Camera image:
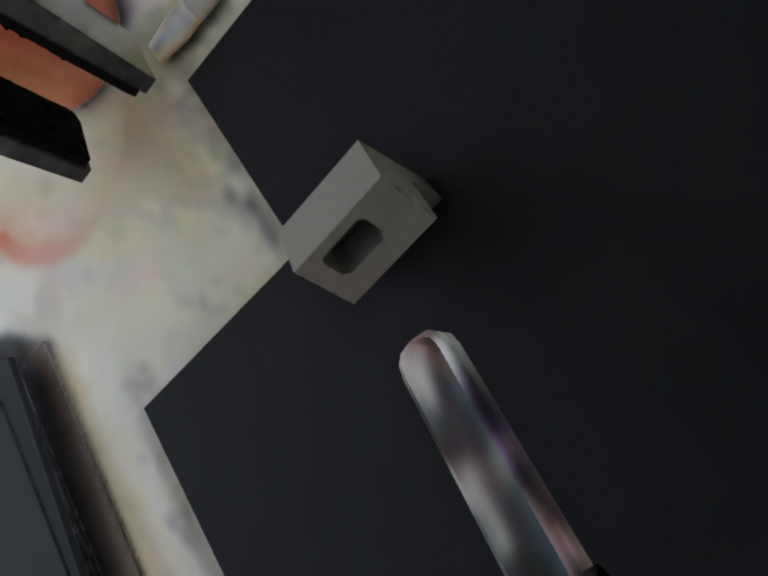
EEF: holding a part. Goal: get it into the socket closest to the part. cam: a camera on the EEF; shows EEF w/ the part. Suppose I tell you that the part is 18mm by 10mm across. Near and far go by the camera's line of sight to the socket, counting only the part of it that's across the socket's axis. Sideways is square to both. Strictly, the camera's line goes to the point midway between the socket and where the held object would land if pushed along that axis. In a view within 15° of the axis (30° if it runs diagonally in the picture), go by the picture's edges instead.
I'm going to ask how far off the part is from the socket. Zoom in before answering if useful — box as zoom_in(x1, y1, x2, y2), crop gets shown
zoom_in(220, 70, 640, 490)
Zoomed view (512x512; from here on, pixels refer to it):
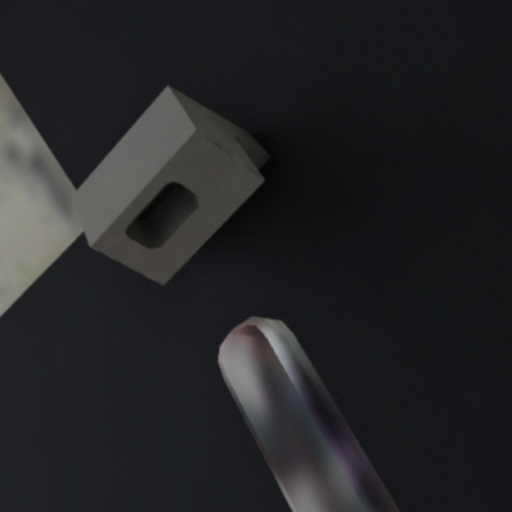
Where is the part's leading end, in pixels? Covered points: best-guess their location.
(243, 329)
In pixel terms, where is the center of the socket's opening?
(163, 216)
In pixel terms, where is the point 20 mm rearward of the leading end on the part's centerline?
(283, 401)
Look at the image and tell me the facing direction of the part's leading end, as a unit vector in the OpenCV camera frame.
[-0.41, -0.75, 0.52]
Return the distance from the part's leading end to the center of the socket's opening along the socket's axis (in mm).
47
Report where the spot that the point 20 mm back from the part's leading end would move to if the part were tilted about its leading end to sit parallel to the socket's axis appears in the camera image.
(276, 392)
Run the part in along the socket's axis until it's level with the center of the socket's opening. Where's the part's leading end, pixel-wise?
(182, 214)
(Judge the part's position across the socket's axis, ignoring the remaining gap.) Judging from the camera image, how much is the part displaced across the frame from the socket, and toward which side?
5 mm toward the right
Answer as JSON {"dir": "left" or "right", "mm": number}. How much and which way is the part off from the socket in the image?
{"dir": "right", "mm": 5}
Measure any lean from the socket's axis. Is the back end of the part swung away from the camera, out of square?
Yes
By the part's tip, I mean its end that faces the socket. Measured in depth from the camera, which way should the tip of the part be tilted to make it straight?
Away from the camera
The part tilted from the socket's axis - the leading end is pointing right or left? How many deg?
1 degree left
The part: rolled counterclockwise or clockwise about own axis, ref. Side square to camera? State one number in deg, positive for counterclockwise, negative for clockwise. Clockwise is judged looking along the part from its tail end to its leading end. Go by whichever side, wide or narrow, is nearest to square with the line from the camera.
+31
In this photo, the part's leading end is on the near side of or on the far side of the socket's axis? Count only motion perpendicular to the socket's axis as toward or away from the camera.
Far side
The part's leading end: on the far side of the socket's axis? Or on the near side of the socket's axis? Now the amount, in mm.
2 mm to the far side
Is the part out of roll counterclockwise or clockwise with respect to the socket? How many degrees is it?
8 degrees counterclockwise
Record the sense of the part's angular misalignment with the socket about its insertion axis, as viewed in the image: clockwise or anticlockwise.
anticlockwise
